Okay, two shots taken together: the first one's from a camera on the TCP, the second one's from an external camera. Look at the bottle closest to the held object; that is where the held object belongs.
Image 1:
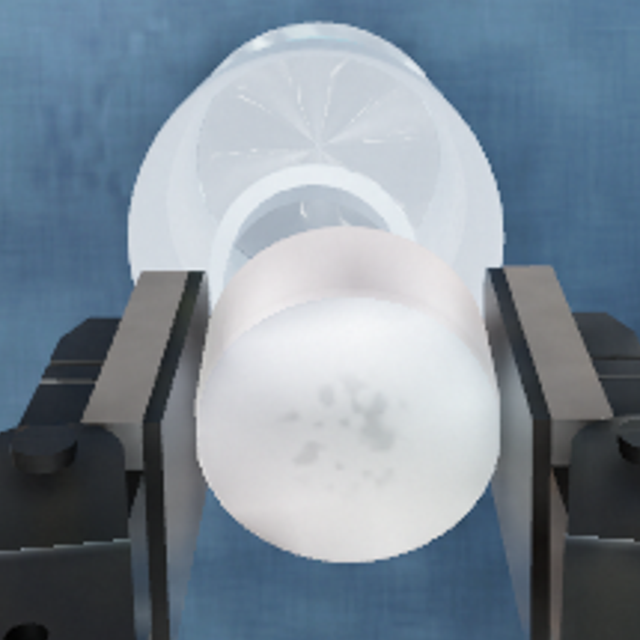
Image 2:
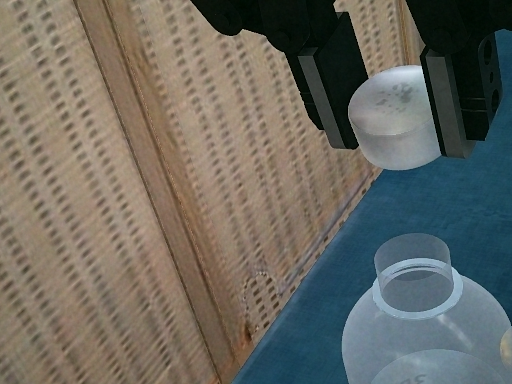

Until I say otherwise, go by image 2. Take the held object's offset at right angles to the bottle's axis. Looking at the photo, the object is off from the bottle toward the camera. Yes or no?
No

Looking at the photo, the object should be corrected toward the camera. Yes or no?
Yes

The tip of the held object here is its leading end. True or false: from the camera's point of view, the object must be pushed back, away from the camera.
False

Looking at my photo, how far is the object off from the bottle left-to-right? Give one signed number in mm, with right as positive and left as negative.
+5.0 mm

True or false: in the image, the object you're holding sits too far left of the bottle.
False

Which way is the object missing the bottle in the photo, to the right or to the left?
It's missing it to the right.

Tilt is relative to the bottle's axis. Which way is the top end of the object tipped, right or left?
It's tipped left.

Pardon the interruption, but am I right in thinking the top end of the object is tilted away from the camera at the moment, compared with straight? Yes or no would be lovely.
No

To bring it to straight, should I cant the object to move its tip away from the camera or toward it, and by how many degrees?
Tip toward the camera, 13°

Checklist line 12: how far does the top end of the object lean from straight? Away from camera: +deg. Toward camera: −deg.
-13°
